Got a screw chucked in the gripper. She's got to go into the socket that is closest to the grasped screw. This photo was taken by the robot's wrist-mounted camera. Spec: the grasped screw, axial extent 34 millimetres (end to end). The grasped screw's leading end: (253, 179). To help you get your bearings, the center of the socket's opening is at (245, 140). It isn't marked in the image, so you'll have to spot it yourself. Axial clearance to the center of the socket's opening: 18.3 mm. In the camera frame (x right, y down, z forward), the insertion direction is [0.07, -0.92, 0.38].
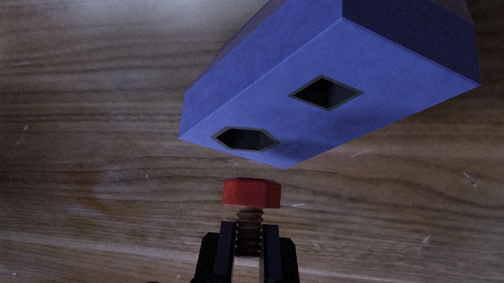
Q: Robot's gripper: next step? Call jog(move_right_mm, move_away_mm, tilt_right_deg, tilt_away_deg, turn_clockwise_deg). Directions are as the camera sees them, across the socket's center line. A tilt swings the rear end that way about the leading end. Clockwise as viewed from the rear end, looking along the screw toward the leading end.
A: jog(-4.8, 0.2, 0, -14, 0)
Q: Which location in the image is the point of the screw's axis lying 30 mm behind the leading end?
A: (247, 248)
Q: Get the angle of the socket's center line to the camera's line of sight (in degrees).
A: 67.5°
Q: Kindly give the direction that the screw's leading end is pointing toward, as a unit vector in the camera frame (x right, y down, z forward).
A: [0.08, -0.99, 0.14]
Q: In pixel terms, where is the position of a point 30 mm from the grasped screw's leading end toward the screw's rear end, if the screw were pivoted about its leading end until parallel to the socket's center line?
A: (247, 248)
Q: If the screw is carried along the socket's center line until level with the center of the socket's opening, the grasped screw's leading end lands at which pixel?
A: (256, 140)
